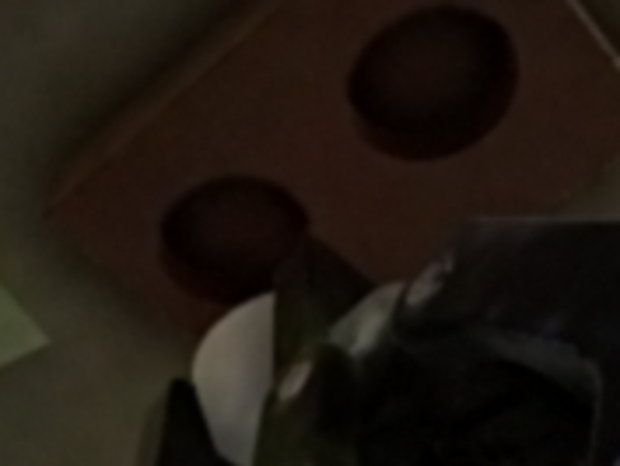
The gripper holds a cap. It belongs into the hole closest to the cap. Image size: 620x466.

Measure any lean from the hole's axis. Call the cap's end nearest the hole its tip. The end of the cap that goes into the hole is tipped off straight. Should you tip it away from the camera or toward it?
away

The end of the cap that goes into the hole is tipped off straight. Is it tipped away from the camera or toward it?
toward

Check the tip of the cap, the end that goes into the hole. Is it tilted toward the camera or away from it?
Toward the camera

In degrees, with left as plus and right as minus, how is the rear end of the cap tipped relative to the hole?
-14°

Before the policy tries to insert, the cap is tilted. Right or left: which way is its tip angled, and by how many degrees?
Left, 14 degrees

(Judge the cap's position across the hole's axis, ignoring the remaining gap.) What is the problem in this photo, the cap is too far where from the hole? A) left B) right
B

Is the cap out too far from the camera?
No

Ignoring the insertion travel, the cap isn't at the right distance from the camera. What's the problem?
It's too close to the camera.
